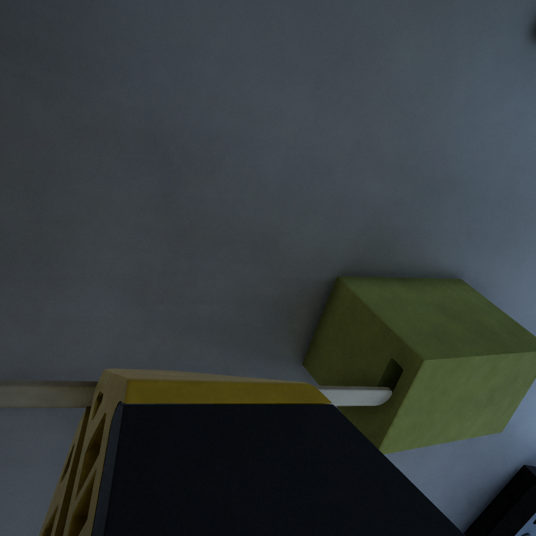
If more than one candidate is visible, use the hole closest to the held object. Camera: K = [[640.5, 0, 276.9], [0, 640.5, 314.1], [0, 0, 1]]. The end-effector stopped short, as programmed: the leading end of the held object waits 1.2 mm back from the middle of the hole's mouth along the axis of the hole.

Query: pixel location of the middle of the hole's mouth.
(389, 379)
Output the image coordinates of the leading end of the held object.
(388, 396)
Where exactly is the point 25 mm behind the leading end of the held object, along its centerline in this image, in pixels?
(316, 396)
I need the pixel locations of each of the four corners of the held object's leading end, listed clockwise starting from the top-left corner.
(393, 387), (395, 391), (383, 405), (381, 401)
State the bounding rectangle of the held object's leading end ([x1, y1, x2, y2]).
[381, 387, 395, 405]
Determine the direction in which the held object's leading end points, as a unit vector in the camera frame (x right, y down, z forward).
[0.80, 0.08, 0.60]
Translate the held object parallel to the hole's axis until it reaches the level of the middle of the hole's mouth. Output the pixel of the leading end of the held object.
(391, 396)
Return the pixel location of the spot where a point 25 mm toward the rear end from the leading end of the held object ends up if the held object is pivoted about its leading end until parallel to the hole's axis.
(313, 405)
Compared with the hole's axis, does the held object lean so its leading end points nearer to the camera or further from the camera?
Further
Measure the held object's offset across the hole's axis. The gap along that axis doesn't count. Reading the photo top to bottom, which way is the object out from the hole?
Toward the bottom
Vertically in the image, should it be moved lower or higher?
Higher
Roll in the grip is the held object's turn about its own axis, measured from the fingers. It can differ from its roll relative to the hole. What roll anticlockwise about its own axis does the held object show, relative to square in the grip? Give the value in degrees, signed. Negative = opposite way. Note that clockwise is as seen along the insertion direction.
0
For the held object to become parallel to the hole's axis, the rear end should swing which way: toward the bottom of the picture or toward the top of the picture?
Down
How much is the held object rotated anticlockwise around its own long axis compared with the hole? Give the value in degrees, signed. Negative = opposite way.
-10
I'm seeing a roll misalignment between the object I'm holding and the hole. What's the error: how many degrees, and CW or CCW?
10° CW
